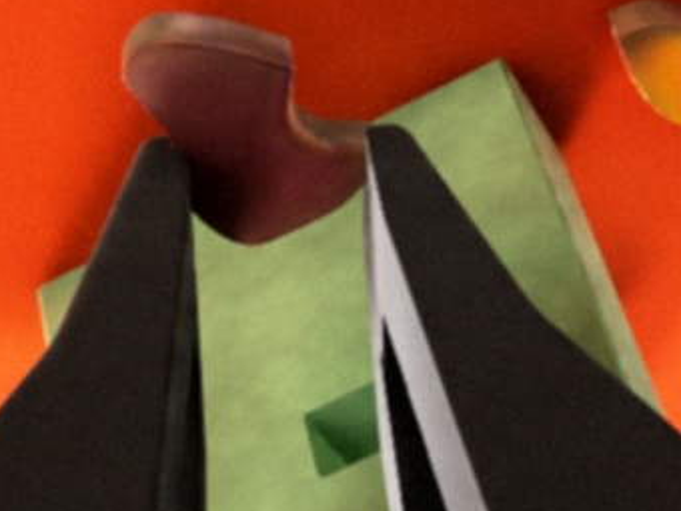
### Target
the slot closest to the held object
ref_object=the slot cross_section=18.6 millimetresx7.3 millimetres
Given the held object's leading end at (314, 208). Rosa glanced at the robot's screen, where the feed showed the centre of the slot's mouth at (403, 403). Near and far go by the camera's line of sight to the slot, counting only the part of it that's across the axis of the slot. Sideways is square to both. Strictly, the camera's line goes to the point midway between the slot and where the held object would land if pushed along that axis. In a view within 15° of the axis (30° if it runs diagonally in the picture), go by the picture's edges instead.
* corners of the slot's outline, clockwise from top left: (301, 415), (486, 327), (508, 390), (319, 480)
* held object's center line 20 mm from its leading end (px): (166, 38)
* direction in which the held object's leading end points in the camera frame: [0.49, 0.60, 0.63]
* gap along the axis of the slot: 28.9 mm
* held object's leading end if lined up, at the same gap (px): (256, 222)
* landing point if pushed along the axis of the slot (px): (456, 392)
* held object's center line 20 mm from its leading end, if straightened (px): (194, 53)

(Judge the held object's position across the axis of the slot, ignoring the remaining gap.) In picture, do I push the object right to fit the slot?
No

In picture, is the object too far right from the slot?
Yes

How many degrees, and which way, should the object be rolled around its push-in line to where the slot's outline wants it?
4° counterclockwise.

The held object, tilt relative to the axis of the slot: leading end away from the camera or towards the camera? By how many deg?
towards, 10°

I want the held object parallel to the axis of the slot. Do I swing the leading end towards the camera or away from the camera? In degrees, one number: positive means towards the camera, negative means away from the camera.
-10

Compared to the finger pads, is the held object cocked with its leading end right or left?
right

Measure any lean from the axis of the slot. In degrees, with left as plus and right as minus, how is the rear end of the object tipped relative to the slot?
+3°

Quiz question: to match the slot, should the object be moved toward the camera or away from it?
Away from it

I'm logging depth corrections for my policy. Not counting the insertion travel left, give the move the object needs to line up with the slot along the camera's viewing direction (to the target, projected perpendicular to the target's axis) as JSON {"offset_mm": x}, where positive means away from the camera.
{"offset_mm": 2.7}
